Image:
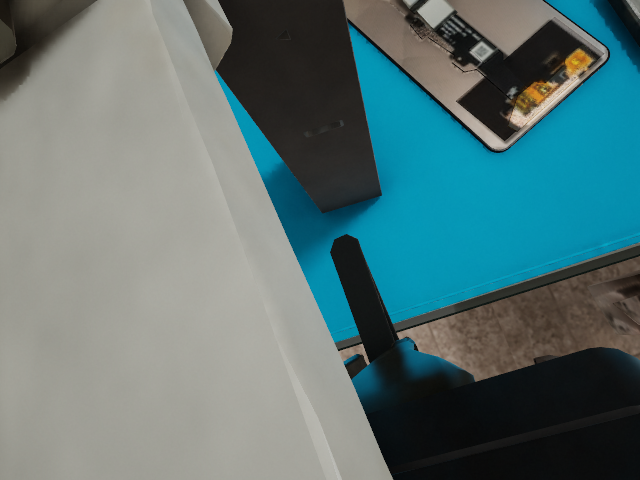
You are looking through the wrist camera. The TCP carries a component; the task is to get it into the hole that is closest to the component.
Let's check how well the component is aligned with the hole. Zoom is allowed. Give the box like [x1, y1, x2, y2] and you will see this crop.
[150, 70, 450, 370]
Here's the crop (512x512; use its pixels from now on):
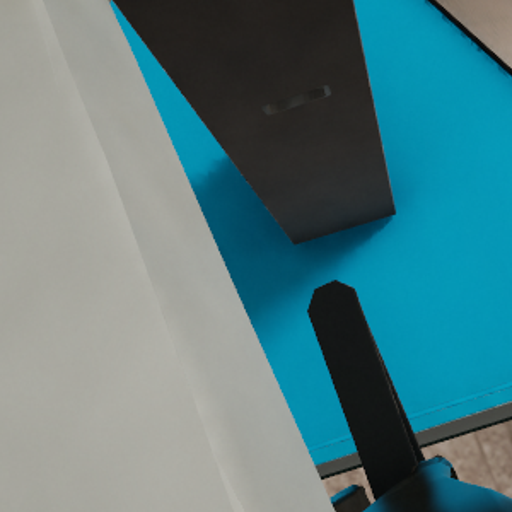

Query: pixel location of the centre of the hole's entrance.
[296, 100]

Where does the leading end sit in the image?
[326, 282]

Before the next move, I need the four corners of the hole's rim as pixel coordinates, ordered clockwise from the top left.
[266, 105], [323, 86], [326, 95], [270, 114]

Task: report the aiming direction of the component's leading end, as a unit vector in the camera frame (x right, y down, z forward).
[-0.35, -0.93, 0.15]

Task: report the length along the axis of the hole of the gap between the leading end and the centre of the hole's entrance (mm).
34.6 mm

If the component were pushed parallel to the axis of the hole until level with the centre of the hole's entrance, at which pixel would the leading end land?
[278, 106]

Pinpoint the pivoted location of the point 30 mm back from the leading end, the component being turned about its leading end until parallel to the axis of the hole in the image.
[373, 456]

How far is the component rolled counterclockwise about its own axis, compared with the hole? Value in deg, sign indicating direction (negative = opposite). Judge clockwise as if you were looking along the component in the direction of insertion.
16

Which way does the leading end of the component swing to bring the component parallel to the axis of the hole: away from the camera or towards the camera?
Away

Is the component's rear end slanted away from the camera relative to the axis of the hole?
Yes

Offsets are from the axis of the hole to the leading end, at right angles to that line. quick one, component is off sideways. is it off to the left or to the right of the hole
to the left

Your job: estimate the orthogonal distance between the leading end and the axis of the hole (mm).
3.4 mm
